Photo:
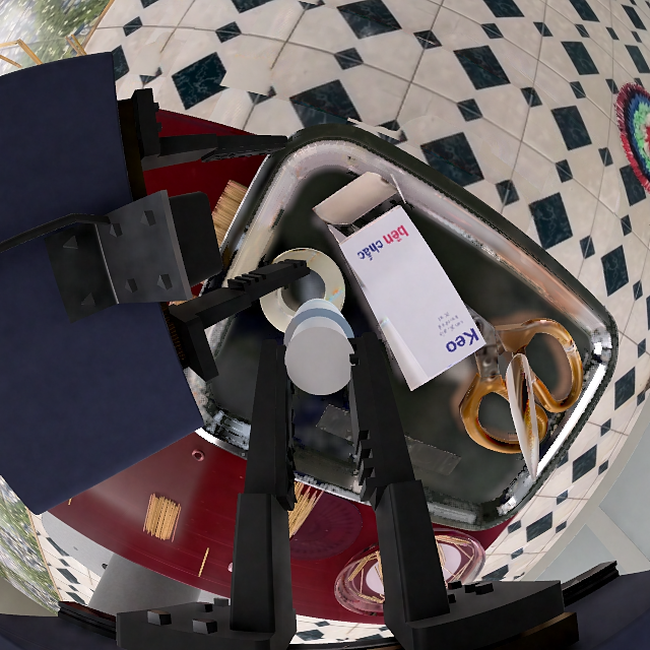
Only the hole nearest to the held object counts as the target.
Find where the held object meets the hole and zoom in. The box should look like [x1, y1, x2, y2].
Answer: [240, 210, 430, 400]
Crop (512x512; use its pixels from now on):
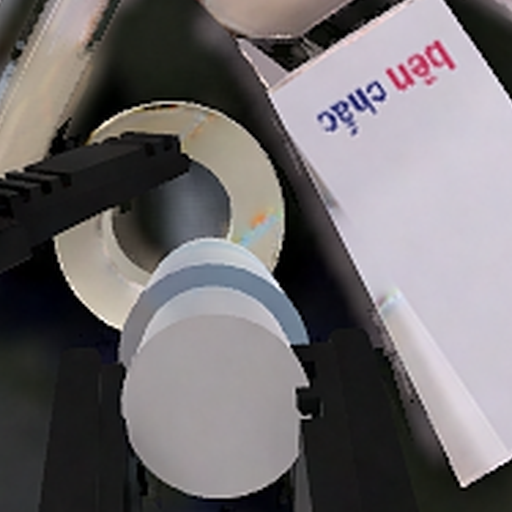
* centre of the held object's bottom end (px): [212, 295]
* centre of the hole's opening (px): [167, 223]
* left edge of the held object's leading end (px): [153, 295]
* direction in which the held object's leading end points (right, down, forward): [-0.02, -0.13, 0.99]
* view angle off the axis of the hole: 8°
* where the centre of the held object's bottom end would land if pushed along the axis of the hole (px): [211, 275]

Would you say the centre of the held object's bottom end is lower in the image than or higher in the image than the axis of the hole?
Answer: lower

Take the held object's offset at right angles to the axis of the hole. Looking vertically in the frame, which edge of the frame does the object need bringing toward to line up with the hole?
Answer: The top edge

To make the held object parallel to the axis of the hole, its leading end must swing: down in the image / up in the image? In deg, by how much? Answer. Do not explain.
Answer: up, 5°

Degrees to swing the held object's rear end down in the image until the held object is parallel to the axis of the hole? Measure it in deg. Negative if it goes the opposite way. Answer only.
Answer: 5
